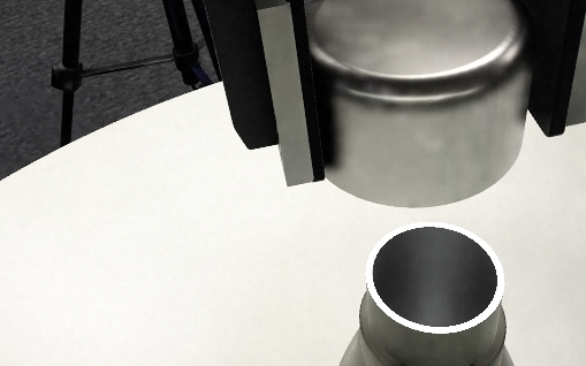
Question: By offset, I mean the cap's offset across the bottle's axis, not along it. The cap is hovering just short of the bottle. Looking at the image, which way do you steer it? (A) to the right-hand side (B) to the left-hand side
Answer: A
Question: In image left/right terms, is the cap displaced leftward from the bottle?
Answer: Yes
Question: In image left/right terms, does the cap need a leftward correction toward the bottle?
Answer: No
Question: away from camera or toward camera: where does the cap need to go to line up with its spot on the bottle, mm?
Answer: away from camera, 6 mm
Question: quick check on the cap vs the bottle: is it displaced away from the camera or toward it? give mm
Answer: toward the camera, 6 mm
